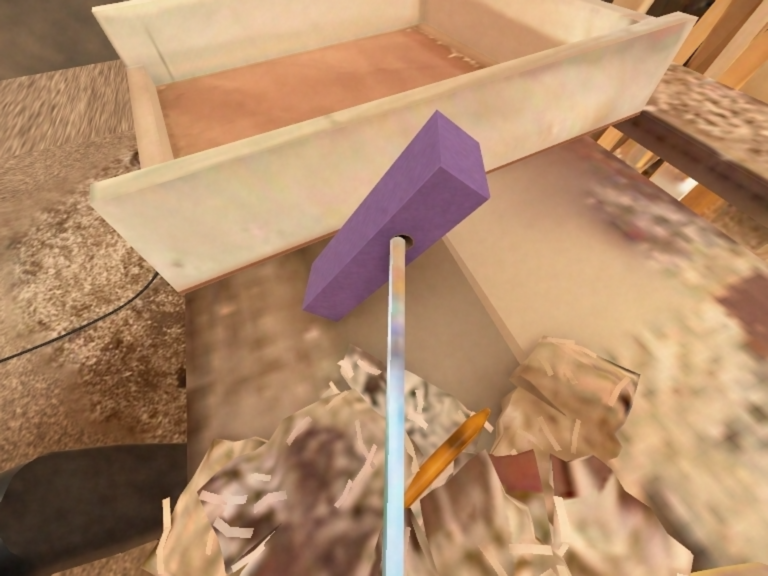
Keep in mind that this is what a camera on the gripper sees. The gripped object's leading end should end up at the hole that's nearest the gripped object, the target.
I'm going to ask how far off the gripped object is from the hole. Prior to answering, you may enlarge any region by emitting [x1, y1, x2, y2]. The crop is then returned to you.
[330, 220, 440, 330]
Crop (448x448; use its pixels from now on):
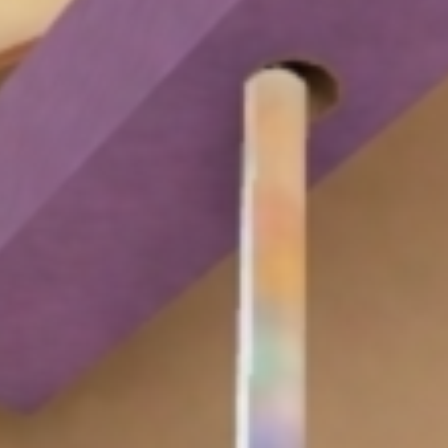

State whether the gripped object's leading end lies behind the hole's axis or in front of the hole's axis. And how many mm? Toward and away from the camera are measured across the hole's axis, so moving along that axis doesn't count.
In front, 2.8 mm

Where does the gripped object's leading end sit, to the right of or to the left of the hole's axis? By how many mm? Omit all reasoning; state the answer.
Left, 1.9 mm

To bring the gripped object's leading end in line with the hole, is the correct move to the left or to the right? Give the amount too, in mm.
Right, 1.9 mm

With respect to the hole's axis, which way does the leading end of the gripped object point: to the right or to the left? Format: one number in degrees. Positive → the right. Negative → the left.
-1.0

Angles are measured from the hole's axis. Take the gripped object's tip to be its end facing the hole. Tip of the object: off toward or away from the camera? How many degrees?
Toward, 6.5°

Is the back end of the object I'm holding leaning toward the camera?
No.

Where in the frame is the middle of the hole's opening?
(293, 91)

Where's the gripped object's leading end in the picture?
(275, 76)

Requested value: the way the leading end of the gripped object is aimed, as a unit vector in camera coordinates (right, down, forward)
[0.03, -0.88, 0.47]

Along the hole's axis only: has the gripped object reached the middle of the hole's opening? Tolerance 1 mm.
Yes

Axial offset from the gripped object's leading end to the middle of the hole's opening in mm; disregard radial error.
0.6 mm

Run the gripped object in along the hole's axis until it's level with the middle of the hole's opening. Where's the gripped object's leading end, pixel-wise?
(276, 72)

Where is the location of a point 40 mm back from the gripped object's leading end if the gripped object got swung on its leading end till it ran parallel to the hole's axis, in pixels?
(263, 415)

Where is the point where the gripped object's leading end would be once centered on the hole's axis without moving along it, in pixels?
(293, 95)
